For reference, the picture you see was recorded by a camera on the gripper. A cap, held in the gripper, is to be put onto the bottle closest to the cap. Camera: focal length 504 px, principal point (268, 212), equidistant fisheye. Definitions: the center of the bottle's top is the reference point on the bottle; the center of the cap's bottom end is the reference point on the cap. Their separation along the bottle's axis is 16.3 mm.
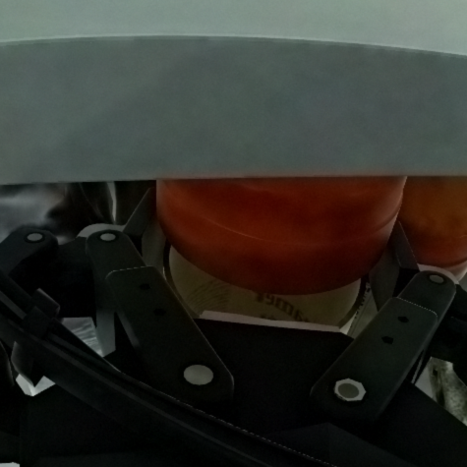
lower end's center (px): (273, 209)
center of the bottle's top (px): (265, 258)
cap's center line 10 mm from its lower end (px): (278, 183)
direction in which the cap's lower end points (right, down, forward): [-0.14, 0.79, 0.60]
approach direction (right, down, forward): [-0.13, 0.71, 0.69]
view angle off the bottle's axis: 41°
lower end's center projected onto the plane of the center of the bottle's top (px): (267, 243)
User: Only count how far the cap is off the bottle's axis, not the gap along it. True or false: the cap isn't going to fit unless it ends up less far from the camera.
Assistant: True
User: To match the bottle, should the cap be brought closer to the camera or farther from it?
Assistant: Closer
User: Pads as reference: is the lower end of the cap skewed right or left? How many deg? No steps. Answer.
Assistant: left, 1°
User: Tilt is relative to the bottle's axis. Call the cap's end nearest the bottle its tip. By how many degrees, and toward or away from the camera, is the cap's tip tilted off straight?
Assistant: 7 degrees, toward the camera.
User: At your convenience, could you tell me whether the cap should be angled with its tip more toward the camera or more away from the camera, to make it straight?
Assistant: Away
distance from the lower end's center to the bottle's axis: 7 mm
